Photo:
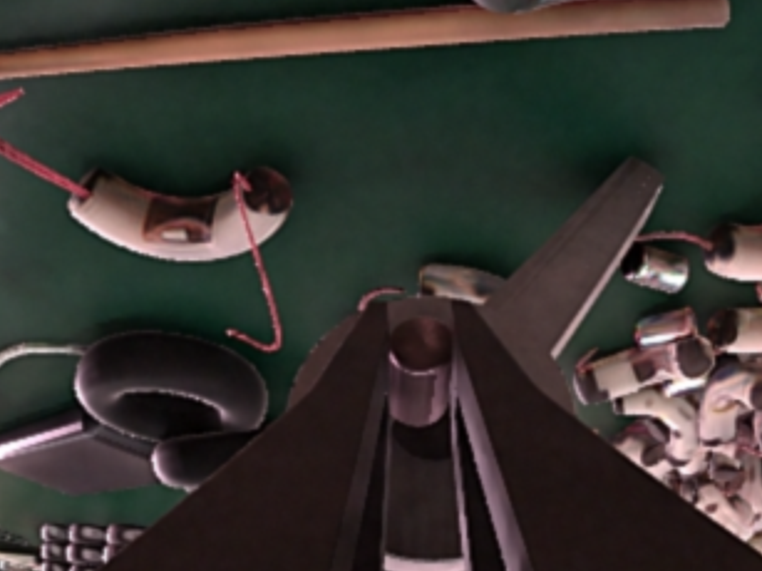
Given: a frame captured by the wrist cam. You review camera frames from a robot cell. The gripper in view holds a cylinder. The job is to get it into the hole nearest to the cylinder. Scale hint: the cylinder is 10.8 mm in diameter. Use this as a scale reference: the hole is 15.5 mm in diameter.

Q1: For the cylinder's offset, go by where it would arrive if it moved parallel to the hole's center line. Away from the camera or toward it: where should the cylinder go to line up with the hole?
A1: Toward it

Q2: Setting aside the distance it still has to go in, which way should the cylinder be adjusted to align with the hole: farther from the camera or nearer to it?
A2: Nearer

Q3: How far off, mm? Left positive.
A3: 3.6 mm

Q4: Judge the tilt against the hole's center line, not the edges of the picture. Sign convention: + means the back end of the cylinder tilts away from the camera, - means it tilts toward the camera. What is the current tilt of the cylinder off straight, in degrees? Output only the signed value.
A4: +9
